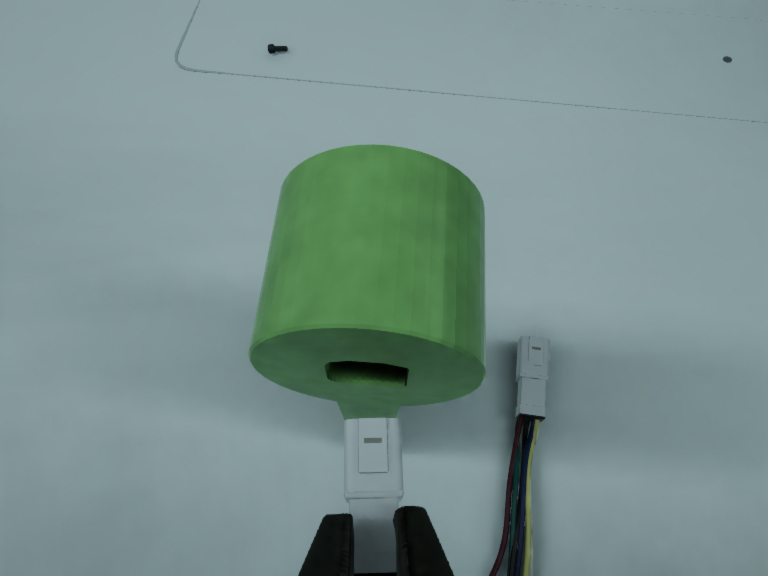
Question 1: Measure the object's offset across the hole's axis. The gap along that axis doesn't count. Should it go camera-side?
Yes.
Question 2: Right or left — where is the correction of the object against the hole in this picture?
Left
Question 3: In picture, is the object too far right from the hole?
Yes
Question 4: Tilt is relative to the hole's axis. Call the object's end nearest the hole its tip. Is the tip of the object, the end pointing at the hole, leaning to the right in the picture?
No
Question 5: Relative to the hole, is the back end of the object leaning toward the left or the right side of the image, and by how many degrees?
Toward the right side, 3 degrees
